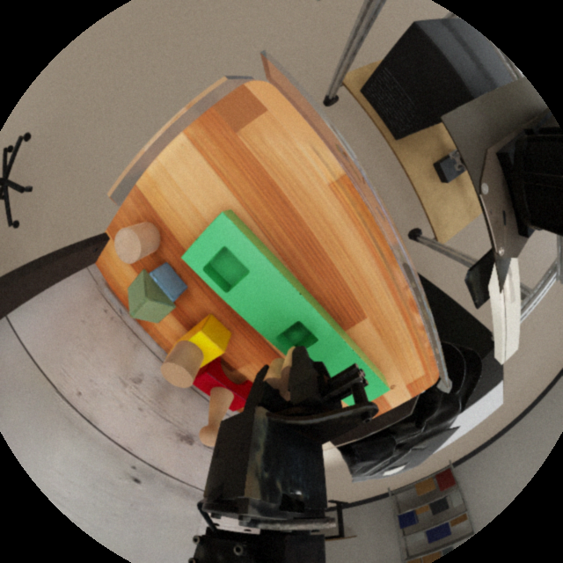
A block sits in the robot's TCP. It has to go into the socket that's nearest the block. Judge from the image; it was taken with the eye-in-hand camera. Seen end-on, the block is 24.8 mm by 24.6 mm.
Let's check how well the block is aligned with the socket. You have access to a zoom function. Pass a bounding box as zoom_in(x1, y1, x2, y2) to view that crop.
zoom_in(230, 290, 360, 420)
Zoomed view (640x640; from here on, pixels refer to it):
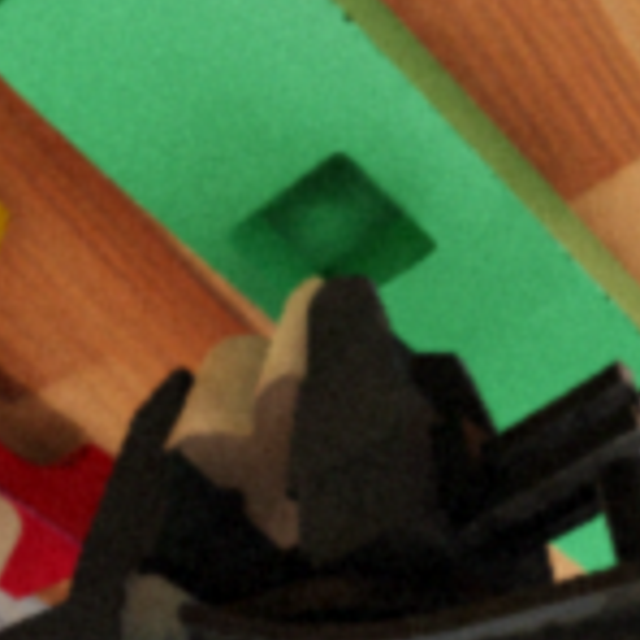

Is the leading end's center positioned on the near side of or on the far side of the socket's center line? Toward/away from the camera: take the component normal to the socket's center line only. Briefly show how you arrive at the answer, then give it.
Leading end at [311, 368], socket at [330, 242]
Gap along the axis ≈ 21.4 mm
Pushed straight in, it lands at [310, 280]
Its miss has a component of 38.0 px to the far side
Scale that way ≈ 4.7 px/mm
Offset = 38.0 / 4.7 = 8.1 mm
=> Far side

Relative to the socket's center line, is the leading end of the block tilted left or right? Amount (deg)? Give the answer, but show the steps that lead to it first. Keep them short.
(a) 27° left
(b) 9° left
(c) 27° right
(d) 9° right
Leading end at [311, 368]
20 mm back along its center line: [289, 447]
If it were straight, that would be at [312, 466]
The difference has a component of 22.3 px left
At about 7.3 px/mm, that's 22.3 / 7.3 = 3.1 mm
Its tail end leans asin(3.1 / 20) = 9° that way, so its leading end points right
=> d

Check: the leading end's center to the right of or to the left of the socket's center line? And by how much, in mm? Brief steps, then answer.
Leading end at [311, 368], socket at [330, 242]
Gap along the axis ≈ 21.4 mm
Pushed straight in, it lands at [310, 280]
Its miss has a component of 21.7 px left
Scale that way ≈ 6.03 px/mm
Offset = 21.7 / 6.03 = 3.6 mm
=> 3.6 mm left

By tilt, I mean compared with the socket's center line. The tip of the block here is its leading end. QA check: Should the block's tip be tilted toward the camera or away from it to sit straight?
The tip should be tilted 10° toward the camera.

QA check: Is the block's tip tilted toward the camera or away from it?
The tip is tilted 10° away from the camera.
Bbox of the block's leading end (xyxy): [199, 270, 425, 456]
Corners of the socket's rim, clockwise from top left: [218, 235], [341, 147], [441, 247], [321, 325]
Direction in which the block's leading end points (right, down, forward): [0.19, -0.21, 0.96]
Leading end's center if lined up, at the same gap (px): [334, 328]
